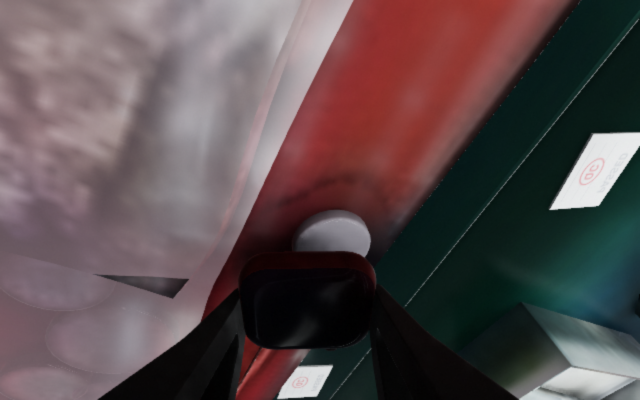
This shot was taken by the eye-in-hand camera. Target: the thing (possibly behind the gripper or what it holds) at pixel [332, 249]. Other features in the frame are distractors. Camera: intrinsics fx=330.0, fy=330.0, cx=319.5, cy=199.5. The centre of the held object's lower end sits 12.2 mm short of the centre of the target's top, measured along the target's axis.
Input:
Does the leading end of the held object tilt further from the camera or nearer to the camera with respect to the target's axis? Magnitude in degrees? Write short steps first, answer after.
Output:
If it were straight, the held object would be seen about 52° from end-on
It's seen about 46° from end-on
Its tail end leans 52 - 46 = 6° nearer to the camera, so its leading end points further from the camera
So: 6 degrees further

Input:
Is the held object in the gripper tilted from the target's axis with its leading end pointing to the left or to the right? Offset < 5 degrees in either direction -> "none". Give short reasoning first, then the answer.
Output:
Leading end at (307, 288)
10 mm back along its center line: (307, 311)
If it were straight, that would be at (312, 313)
The difference has a component of 3.8 px to the left
At about 3.1 px/mm, that's 3.8 / 3.1 = 1.2 mm
Its tail end leans asin(1.2 / 10) = 7° that way, so its leading end points to the right
So: Right

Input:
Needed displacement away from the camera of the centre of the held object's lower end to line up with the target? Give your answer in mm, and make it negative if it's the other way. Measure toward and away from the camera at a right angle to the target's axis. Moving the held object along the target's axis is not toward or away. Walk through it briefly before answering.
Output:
Leading end at (307, 288), target at (332, 249)
Gap along the axis ≈ 12.2 mm
Pushed straight on, it lands at (302, 262)
Its miss has a component of 5.4 px further from the camera
Scale that way ≈ 1.84 px/mm
Offset = 5.4 / 1.84 = 2.9 mm
So: -2.9

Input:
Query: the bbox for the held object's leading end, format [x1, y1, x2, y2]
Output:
[245, 247, 369, 323]

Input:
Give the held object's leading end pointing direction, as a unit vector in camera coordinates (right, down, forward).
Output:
[-0.04, -0.52, 0.86]

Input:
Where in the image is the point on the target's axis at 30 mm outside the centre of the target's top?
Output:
(353, 319)
